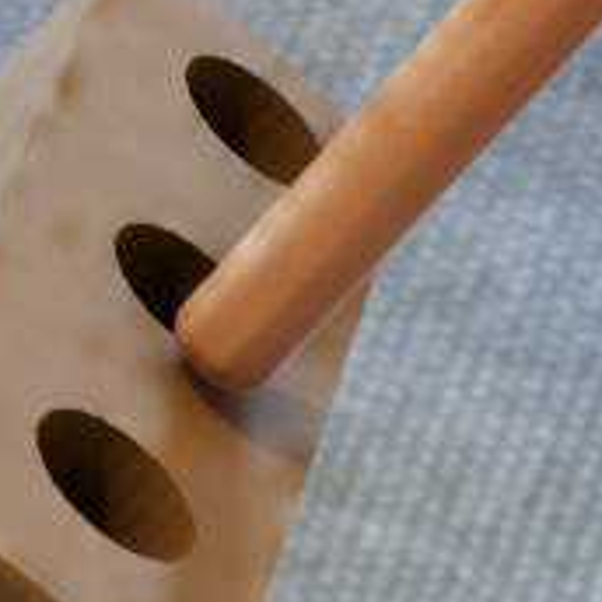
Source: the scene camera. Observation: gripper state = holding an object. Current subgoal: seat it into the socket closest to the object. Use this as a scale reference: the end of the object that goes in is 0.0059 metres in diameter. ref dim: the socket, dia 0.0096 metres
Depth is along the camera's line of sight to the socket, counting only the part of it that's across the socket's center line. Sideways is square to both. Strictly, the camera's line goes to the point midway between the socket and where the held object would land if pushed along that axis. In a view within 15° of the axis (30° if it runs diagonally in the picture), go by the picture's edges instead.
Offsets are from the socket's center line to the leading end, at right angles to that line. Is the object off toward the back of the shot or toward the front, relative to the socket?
Toward the front
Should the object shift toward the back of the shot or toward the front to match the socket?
Toward the back
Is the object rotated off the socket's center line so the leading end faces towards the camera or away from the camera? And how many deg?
16 degrees towards
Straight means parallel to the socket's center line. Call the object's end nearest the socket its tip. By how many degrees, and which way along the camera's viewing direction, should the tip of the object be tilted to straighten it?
16° away from the camera
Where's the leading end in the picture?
(203, 367)
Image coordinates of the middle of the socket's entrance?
(190, 294)
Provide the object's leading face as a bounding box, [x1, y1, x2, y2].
[161, 328, 246, 407]
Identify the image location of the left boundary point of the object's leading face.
(161, 328)
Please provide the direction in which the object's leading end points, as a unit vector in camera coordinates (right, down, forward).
[-0.67, 0.73, 0.15]
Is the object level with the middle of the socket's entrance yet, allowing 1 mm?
yes
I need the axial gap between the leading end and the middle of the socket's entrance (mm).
1
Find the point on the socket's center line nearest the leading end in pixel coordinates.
(198, 285)
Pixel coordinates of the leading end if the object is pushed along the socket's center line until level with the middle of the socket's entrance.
(195, 377)
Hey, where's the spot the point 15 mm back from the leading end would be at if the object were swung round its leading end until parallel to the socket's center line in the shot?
(393, 166)
